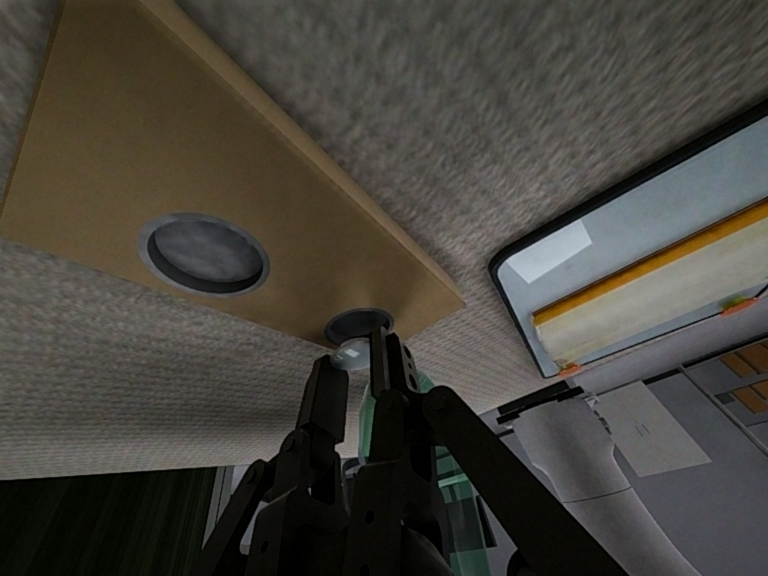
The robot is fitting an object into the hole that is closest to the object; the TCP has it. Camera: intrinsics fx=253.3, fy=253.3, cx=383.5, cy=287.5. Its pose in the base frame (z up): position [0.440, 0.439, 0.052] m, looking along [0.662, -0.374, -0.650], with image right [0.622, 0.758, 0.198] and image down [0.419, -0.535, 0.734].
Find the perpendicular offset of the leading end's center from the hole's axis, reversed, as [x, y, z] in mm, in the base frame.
[0.3, 3.8, 0.0]
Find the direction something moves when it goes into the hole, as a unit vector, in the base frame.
[0.00, 0.00, -1.00]
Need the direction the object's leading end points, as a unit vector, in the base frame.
[-0.03, 0.00, -1.00]
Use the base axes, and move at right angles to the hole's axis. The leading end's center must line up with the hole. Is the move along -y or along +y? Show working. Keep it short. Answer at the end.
Move right ≈ 3.1 mm, along [0.63, 0.78, 0.00]
Move farther from the camera ≈ -2.1 mm, along [0.78, -0.63, 0.00]
y: 3.1 × 0.78 + -2.1 × -0.63 = 3.7 mm
So: +y
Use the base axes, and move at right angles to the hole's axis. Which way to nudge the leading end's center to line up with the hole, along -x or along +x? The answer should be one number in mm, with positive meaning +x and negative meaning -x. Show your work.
Move right ≈ 3.1 mm, along [0.63, 0.78, 0.00]
Move farther from the camera ≈ -2.1 mm, along [0.78, -0.63, 0.00]
x: 3.1 × 0.63 + -2.1 × 0.78 = 0.3 mm
So: 0.3
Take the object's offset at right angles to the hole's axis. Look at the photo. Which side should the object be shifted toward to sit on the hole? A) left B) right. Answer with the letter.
B
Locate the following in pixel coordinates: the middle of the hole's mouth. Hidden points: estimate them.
(360, 329)
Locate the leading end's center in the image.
(356, 346)
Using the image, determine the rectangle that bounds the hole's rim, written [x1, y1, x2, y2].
[328, 310, 389, 345]
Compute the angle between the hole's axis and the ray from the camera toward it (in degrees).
57
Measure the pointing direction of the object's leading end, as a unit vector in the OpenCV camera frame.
[-0.22, -0.75, 0.63]
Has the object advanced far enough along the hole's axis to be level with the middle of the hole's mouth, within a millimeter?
No
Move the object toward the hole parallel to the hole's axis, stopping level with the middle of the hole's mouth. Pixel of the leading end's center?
(354, 332)
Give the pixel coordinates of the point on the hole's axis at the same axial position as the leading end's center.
(362, 343)
